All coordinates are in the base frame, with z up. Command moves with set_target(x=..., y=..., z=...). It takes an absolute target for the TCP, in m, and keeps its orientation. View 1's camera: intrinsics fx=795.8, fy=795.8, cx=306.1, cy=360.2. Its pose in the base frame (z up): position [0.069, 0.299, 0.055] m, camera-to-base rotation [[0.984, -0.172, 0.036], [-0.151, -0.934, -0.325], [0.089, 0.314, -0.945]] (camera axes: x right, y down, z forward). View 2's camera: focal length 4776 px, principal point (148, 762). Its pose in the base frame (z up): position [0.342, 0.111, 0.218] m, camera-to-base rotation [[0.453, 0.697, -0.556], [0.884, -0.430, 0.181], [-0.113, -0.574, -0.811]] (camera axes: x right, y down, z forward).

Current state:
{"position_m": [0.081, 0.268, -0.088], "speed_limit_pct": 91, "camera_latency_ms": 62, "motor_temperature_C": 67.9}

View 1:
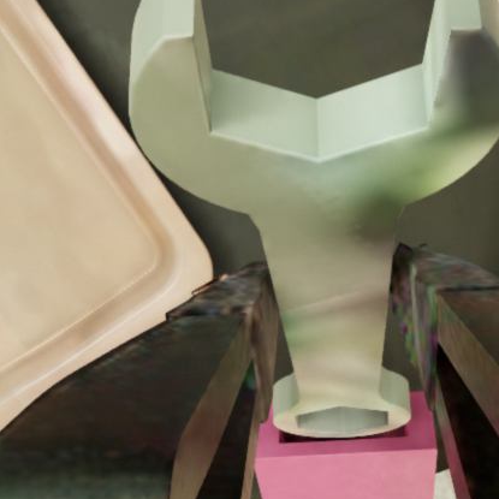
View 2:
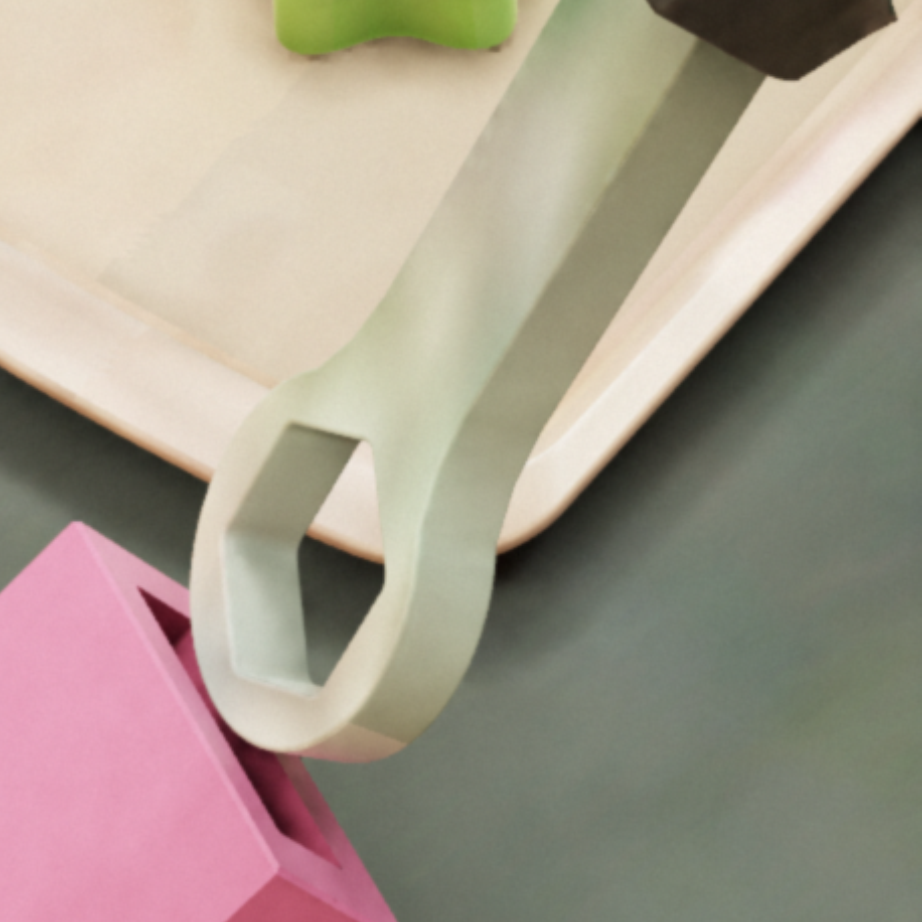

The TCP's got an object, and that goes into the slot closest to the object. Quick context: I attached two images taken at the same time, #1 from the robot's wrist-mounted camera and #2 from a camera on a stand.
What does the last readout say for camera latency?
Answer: 62 ms

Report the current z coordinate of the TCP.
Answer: -0.088
